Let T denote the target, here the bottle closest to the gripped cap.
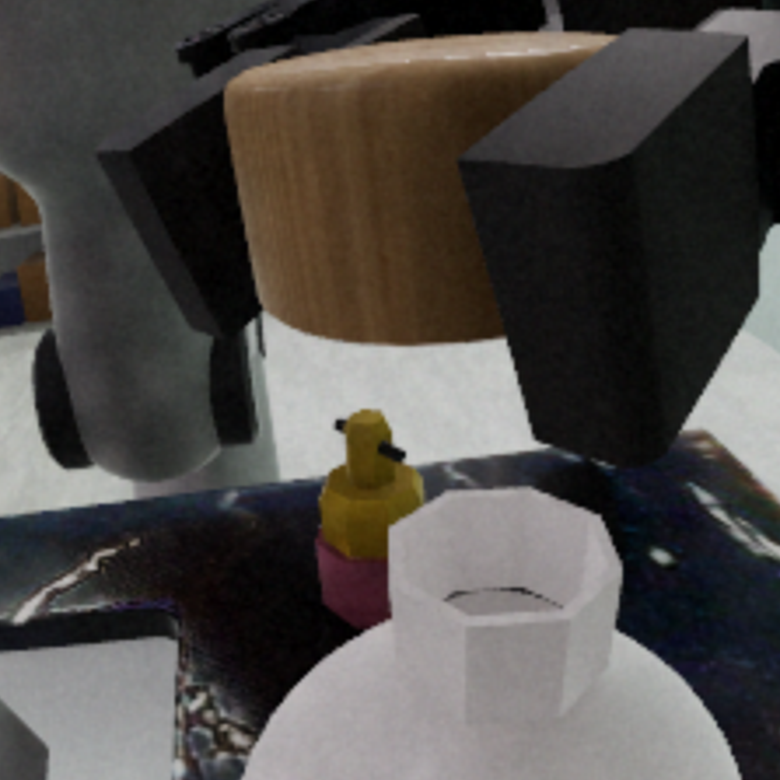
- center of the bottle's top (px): (501, 548)
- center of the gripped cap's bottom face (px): (453, 264)
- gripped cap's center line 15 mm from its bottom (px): (435, 68)
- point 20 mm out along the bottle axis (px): (506, 363)
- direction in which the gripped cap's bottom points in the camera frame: [0.07, 0.83, 0.55]
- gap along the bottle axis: 30 mm
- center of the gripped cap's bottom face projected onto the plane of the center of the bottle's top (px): (456, 582)
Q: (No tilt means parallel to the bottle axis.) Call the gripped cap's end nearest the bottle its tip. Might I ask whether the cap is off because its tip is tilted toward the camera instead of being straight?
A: No
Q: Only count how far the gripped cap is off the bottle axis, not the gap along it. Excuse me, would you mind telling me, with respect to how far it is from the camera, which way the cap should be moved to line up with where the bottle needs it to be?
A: Farther from the camera
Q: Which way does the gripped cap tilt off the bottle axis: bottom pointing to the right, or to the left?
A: right
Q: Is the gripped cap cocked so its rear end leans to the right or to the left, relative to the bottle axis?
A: left
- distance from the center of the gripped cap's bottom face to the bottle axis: 7 mm
